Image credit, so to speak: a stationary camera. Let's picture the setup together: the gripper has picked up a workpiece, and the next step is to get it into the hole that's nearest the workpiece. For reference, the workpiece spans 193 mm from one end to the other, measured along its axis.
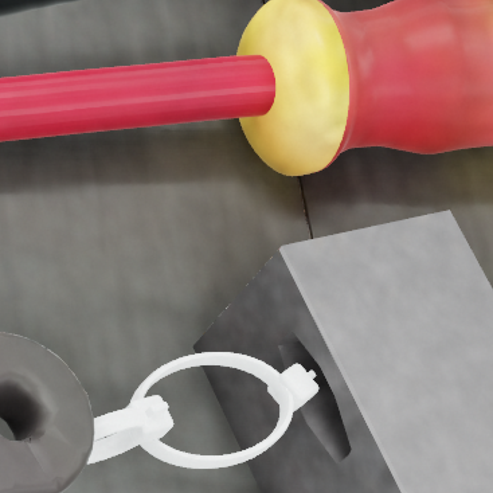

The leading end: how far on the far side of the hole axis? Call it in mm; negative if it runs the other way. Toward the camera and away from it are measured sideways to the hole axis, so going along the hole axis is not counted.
-1
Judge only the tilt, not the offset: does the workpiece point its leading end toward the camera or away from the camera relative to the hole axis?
Away
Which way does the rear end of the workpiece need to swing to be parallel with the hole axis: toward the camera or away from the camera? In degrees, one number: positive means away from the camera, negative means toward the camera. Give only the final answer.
2
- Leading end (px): x=314, y=384
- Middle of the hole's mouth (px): x=314, y=396
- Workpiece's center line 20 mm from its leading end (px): x=189, y=414
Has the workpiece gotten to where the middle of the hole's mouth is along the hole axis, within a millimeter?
Yes
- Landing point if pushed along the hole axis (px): x=315, y=384
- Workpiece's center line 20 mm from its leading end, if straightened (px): x=186, y=416
